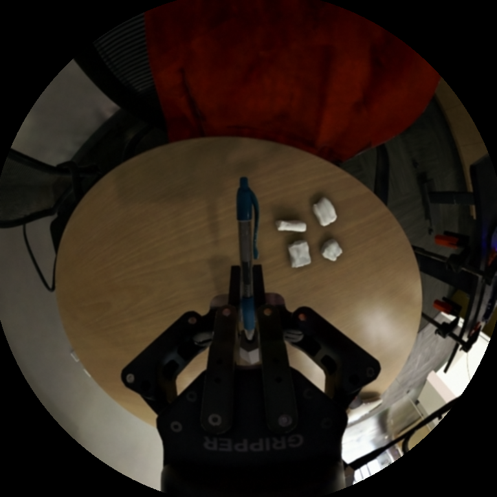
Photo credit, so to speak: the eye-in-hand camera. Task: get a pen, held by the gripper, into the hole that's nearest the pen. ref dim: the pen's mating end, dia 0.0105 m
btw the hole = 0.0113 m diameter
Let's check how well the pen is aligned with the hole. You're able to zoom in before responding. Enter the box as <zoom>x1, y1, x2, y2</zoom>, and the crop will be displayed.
<zoom>200, 280, 300, 380</zoom>
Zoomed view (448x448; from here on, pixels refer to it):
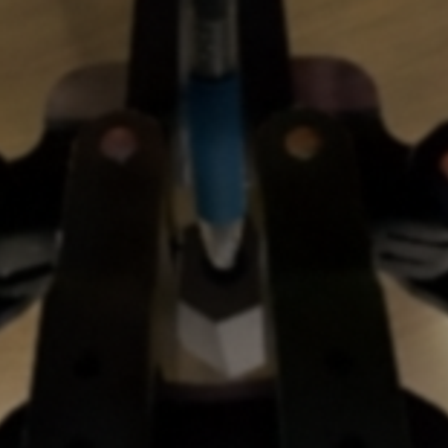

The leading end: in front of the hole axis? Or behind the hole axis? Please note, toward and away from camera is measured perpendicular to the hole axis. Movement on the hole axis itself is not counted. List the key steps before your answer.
Leading end at (222, 262), hole at (224, 263)
Gap along the axis ≈ 10.8 mm
Pushed straight in, it lands at (226, 282)
Its miss has a component of 18.9 px toward the viewer
Scale that way ≈ 3.83 px/mm
Offset = 18.9 / 3.83 = 4.9 mm
Answer: In front

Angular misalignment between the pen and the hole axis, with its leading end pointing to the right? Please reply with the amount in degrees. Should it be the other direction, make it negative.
-6

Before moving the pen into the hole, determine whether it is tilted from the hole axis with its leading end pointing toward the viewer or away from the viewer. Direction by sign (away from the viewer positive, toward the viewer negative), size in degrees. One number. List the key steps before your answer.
If it were straight, the pen would be seen about 26° from end-on
It's seen about 41° from end-on
Its back end leans 41 - 26 = 15° away from the viewer, so its leading end points toward the viewer
Answer: -15
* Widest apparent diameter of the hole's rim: 49 px
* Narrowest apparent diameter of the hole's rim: 42 px
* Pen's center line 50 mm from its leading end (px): (216, 80)
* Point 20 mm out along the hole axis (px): (216, 223)
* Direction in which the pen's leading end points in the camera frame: [0.03, 0.94, 0.35]
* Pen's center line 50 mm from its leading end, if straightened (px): (197, 133)
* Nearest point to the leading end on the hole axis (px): (220, 242)
